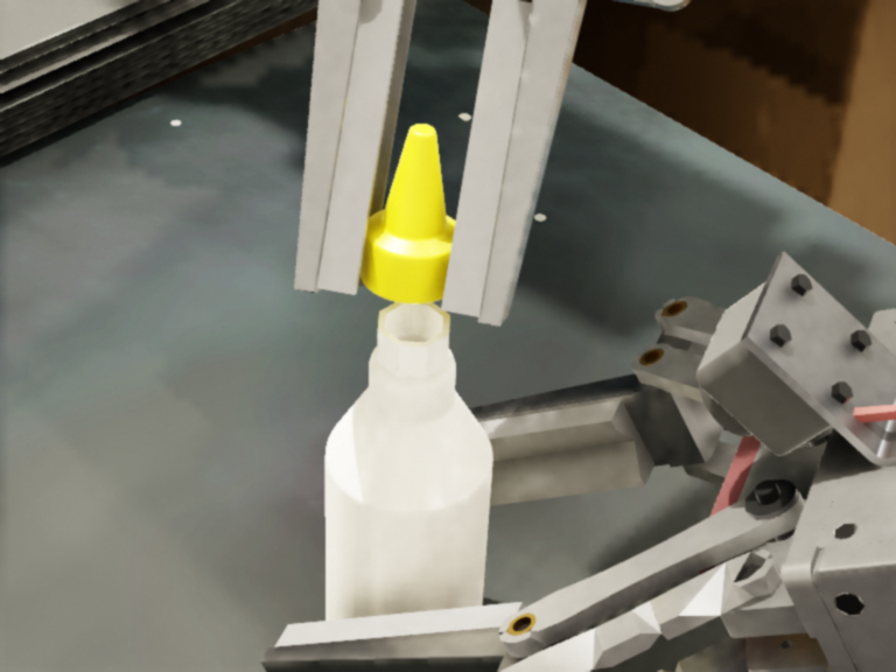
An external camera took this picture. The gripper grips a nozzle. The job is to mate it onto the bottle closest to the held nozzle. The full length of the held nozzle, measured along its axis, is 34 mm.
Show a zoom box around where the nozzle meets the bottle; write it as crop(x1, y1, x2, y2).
crop(290, 100, 590, 400)
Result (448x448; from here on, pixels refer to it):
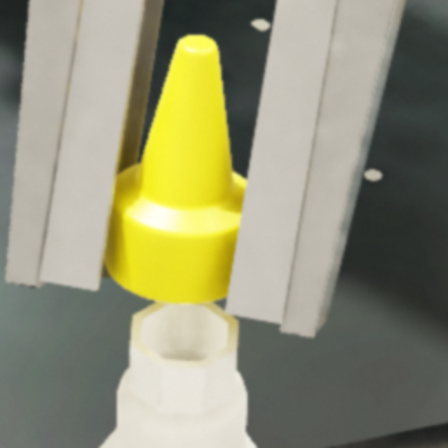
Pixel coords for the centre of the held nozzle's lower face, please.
[177, 266]
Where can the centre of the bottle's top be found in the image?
[184, 332]
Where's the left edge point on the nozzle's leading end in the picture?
[103, 260]
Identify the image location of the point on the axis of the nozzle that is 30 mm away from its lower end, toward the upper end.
[195, 69]
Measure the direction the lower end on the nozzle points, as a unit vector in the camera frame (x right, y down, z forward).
[-0.09, 0.83, 0.55]
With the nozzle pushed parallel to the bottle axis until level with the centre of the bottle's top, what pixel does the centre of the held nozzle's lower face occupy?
[175, 318]
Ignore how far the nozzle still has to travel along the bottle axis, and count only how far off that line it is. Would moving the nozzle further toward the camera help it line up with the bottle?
Yes
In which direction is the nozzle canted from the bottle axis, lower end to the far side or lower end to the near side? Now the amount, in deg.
Near side, 7 degrees
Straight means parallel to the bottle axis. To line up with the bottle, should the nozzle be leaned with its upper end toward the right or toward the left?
Its upper end should be leaned toward the left.
